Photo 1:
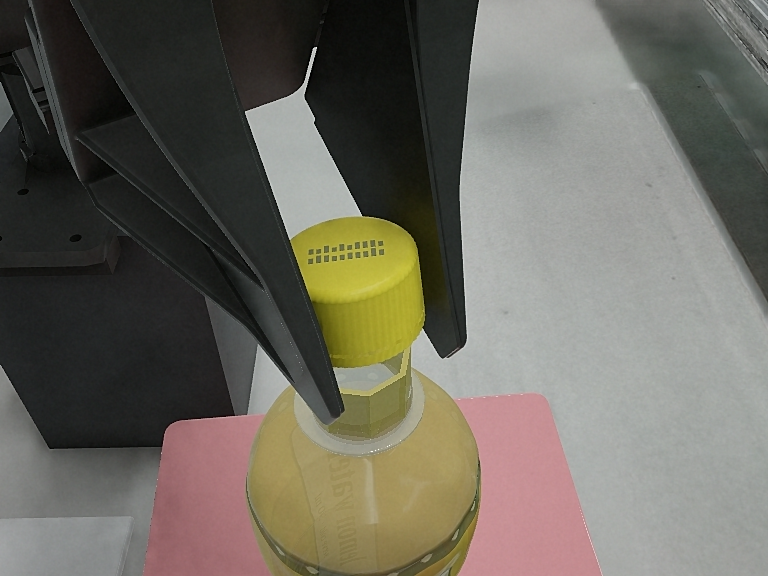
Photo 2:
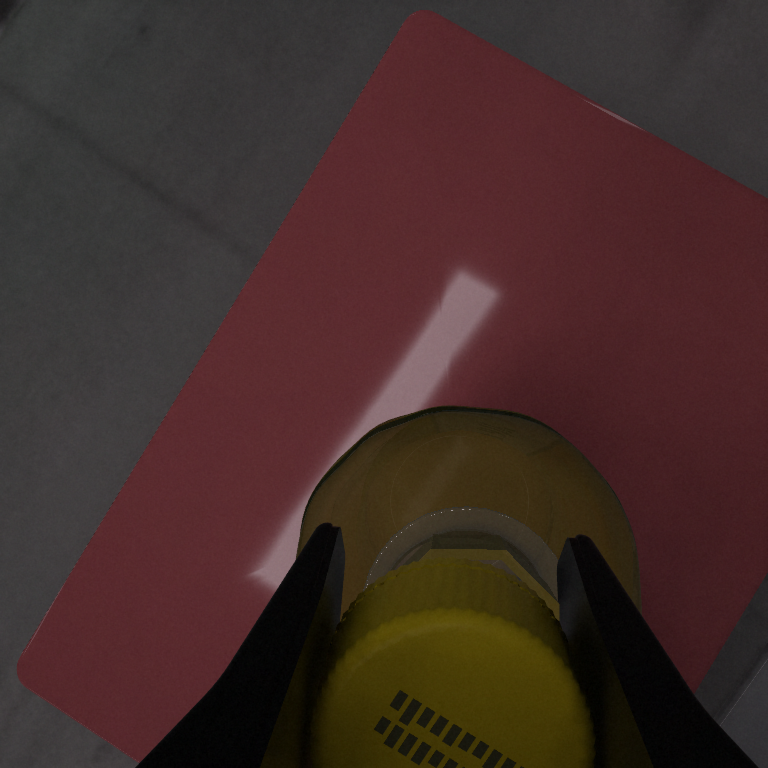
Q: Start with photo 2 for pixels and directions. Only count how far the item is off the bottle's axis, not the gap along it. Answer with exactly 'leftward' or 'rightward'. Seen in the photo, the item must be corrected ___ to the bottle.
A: rightward
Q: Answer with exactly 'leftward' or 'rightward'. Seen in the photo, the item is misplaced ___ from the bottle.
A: leftward
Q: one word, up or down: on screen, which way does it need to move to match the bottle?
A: up
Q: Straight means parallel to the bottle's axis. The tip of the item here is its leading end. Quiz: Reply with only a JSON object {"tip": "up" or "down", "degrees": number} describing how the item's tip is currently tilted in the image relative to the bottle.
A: {"tip": "up", "degrees": 8}
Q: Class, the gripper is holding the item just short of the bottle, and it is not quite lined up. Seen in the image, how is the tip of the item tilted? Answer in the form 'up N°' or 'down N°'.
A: up 8°
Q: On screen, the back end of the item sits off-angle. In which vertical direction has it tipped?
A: Down
